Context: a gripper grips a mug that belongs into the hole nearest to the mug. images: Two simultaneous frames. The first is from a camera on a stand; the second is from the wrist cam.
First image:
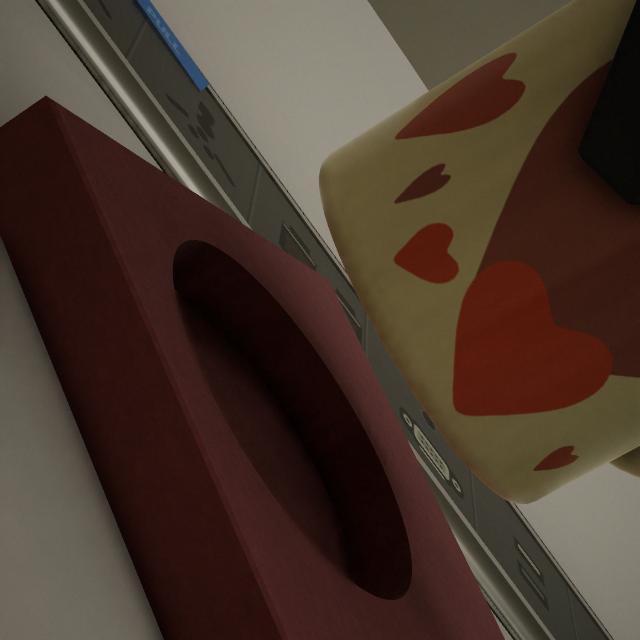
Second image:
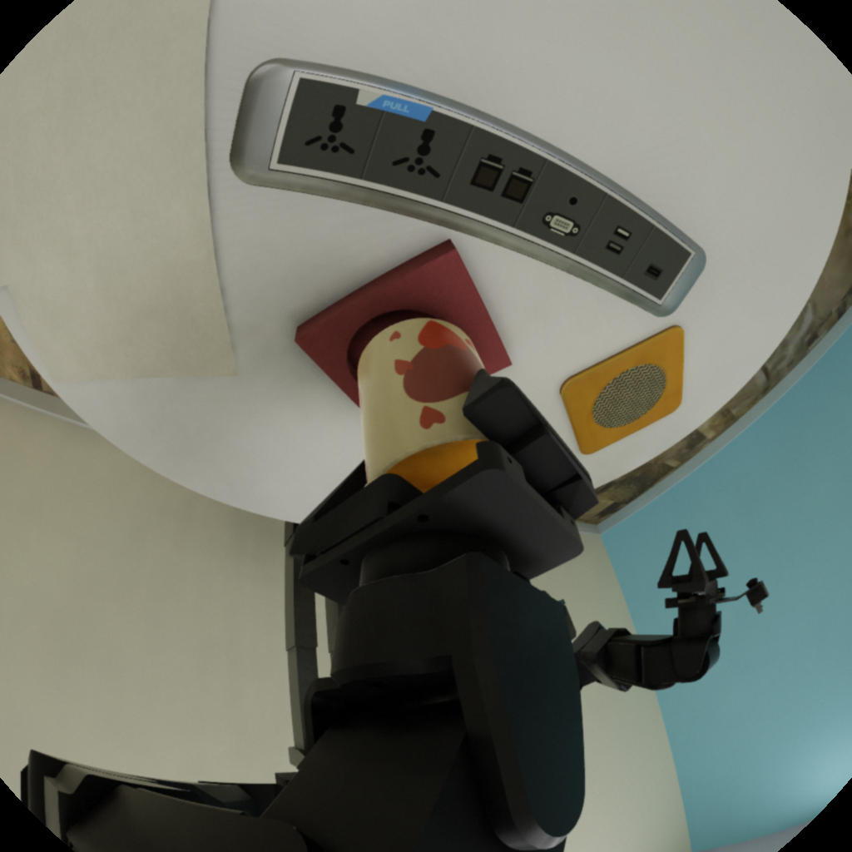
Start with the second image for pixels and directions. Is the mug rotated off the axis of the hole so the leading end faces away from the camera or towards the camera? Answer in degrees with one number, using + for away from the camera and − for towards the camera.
-1
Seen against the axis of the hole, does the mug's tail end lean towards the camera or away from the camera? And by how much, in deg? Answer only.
1° away
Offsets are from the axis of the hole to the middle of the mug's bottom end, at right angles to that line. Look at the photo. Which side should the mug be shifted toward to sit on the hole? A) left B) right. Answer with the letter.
A
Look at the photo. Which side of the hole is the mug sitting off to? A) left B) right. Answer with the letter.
B
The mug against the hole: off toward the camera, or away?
toward the camera
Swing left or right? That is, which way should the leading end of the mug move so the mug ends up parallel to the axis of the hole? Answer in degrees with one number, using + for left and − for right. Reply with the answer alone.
-2
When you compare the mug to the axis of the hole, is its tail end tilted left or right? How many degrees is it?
2° right
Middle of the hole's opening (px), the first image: [297, 416]
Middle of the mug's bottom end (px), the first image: [420, 333]
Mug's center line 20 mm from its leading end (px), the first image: [506, 283]
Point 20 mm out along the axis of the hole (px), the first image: [381, 363]
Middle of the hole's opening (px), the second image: [401, 356]
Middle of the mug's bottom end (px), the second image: [417, 366]
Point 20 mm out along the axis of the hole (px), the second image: [404, 374]
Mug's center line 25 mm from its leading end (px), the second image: [424, 391]
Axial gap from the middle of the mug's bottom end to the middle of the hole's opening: 0.027 m
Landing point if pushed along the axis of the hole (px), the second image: [411, 343]
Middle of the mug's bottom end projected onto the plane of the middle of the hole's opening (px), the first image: [310, 401]
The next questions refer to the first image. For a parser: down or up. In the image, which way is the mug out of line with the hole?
up
